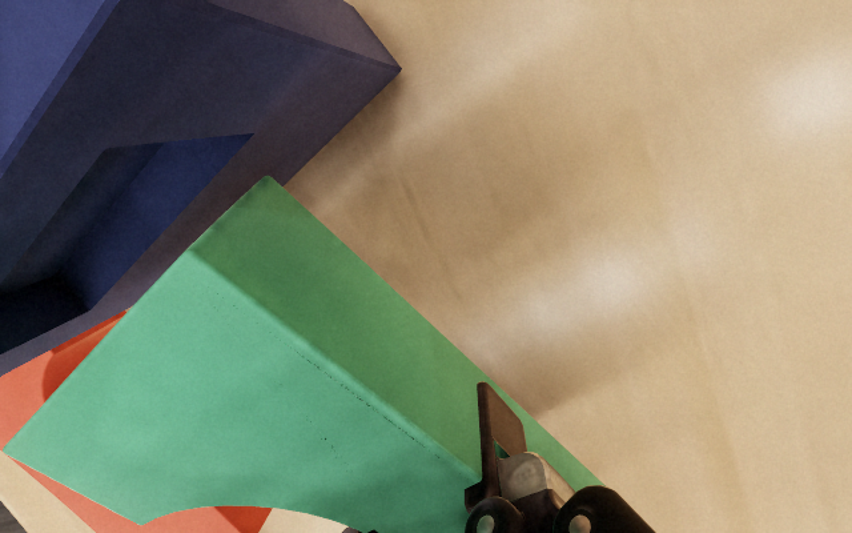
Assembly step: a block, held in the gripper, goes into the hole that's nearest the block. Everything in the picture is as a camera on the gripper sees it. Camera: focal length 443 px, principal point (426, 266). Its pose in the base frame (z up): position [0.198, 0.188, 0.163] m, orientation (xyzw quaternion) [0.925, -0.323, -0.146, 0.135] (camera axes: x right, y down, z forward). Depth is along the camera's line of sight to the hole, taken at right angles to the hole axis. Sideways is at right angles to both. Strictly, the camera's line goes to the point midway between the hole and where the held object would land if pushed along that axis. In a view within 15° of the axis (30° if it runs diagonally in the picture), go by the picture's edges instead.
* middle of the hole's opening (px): (94, 257)
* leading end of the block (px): (135, 305)
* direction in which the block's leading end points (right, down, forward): [-0.67, -0.65, -0.35]
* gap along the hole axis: 13.0 mm
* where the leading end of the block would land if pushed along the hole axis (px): (91, 261)
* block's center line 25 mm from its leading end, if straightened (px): (214, 385)

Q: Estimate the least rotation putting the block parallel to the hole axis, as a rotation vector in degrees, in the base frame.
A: [-13, 0, -1]

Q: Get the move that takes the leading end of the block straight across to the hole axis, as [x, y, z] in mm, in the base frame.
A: [2.1, 0.0, 0.3]

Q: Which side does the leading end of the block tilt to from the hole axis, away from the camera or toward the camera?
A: toward

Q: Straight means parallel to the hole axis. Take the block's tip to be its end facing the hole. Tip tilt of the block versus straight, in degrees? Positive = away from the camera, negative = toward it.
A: -8°

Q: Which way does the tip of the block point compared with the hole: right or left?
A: Left

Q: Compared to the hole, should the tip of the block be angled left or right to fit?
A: Right.

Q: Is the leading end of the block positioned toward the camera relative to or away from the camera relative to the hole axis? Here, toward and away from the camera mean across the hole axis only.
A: away

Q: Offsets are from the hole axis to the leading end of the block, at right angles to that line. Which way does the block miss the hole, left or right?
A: left

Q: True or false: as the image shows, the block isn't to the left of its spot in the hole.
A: False
